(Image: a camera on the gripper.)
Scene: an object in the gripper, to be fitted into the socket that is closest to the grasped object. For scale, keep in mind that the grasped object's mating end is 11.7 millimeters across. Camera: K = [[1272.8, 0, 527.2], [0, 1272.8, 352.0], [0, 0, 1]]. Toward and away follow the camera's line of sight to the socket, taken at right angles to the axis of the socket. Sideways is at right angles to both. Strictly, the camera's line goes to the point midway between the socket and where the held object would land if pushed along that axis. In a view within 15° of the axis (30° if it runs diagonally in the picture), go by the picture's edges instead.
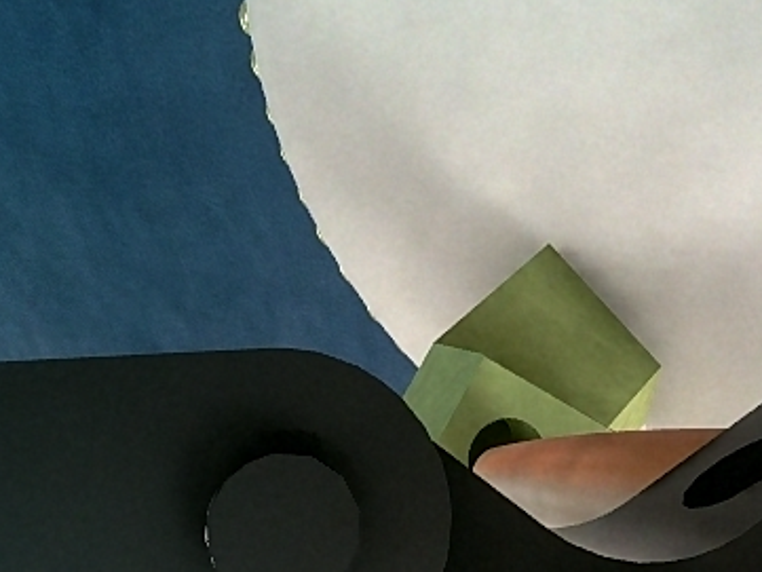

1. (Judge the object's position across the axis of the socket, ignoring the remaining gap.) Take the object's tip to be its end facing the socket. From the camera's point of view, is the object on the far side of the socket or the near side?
The near side

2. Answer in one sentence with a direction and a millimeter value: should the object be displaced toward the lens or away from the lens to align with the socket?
It should be displaced 0.8 mm away from the lens.

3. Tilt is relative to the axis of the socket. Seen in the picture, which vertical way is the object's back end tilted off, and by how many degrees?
Up, 6°
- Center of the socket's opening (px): (507, 458)
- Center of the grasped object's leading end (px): (498, 477)
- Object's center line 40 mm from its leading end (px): (599, 491)
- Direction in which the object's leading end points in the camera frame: [-0.33, 0.05, 0.94]
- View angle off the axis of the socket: 19°
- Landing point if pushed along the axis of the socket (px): (493, 474)
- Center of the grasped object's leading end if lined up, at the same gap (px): (512, 460)
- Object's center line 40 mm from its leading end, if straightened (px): (591, 528)
